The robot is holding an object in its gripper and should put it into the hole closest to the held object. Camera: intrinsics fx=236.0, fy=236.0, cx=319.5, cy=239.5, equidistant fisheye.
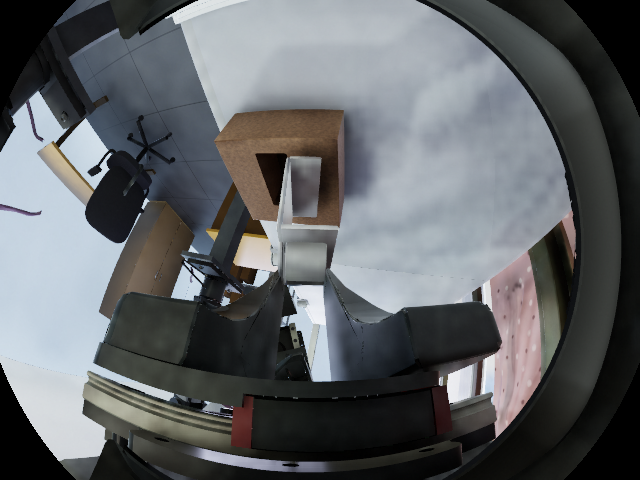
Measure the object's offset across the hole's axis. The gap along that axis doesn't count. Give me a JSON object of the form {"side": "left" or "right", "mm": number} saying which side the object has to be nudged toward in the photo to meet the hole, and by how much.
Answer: {"side": "left", "mm": 19.5}
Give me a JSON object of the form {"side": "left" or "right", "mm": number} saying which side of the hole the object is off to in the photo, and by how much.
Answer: {"side": "right", "mm": 19.5}
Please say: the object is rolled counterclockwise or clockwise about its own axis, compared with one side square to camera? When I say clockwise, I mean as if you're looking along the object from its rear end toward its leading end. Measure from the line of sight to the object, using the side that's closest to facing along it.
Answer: Counterclockwise
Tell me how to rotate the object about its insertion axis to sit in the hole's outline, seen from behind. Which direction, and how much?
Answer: Counterclockwise, 7 degrees
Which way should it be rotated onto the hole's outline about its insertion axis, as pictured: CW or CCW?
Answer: CCW
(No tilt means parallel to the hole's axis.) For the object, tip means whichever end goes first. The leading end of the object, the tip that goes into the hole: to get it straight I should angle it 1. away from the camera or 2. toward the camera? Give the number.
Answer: 2
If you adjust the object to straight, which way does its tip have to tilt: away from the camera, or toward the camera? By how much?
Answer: Toward the camera, 8 degrees
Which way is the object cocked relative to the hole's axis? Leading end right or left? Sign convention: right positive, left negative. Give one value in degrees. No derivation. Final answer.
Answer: -8
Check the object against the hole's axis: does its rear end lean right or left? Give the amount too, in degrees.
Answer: Right, 8°
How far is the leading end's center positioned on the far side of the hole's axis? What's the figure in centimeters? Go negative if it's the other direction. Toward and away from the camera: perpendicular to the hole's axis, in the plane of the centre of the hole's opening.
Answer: -1.24
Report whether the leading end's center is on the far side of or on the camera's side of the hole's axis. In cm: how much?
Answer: Camera's side, 1.24 cm
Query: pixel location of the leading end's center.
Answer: [303, 188]
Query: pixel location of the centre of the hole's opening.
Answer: [279, 182]
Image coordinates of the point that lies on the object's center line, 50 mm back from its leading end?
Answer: [300, 245]
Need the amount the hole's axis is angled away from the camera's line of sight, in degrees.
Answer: 51°
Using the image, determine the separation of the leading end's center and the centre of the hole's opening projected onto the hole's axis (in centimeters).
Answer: 0.83 cm
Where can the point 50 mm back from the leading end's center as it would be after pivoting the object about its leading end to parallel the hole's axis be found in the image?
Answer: [286, 247]
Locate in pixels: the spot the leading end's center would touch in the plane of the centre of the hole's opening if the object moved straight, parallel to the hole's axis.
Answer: [305, 180]
